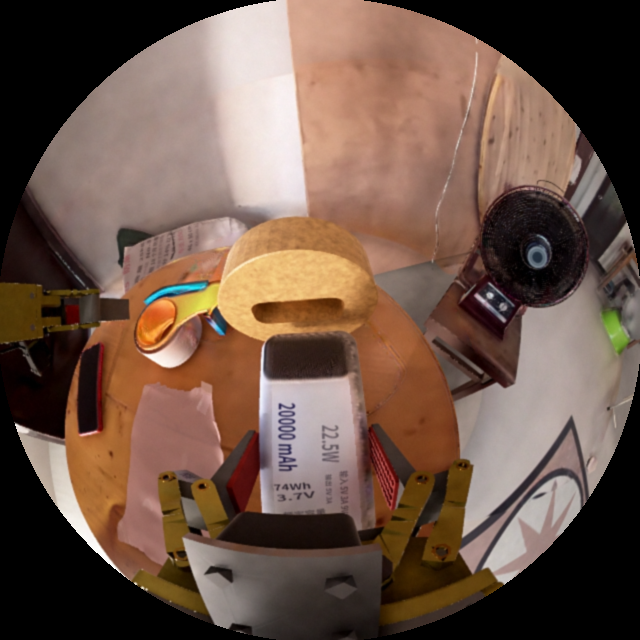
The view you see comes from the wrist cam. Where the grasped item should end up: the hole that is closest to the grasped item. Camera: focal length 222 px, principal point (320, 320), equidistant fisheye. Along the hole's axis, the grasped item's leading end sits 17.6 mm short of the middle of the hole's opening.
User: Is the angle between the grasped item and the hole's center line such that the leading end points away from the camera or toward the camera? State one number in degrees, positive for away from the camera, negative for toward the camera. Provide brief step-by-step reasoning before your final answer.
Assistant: If it were straight, the grasped item would be seen about 64° from end-on
It's seen about 63° from end-on
Its tail end leans 64 - 63 = 1° toward the camera, so its leading end points away from the camera
So: 1
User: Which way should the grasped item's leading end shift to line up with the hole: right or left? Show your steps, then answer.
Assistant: Leading end at (309, 337), hole at (297, 311)
Gap along the axis ≈ 17.6 mm
Pushed straight in, it lands at (308, 318)
Its miss has a component of 9.9 px right
Scale that way ≈ 1.25 px/mm
Offset = 9.9 / 1.25 = 7.9 mm
So: left
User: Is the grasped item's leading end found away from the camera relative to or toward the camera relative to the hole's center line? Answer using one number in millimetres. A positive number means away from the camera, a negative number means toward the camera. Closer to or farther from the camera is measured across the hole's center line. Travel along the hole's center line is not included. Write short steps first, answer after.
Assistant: Leading end at (309, 337), hole at (297, 311)
Gap along the axis ≈ 17.6 mm
Pushed straight in, it lands at (308, 318)
Its miss has a component of 6.8 px away from the camera
Scale that way ≈ 0.67 px/mm
Offset = 6.8 / 0.67 = 10.1 mm
So: 10.1
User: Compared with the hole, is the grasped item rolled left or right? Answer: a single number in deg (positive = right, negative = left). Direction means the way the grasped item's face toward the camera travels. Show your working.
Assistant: Across its leading end, its midline runs from (272, 339) to (345, 335)
Matched to the hole, that would run from (272, 339) to (345, 335)
So it's rolled about 0°
So: 0
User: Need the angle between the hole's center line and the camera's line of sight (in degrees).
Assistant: 57 degrees
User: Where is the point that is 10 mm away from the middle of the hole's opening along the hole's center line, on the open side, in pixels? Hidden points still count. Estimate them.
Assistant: (298, 322)
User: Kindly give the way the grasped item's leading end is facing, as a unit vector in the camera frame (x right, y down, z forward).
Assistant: [-0.06, -0.85, 0.52]
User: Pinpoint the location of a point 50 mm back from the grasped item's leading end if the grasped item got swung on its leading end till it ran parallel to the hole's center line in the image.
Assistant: (312, 401)
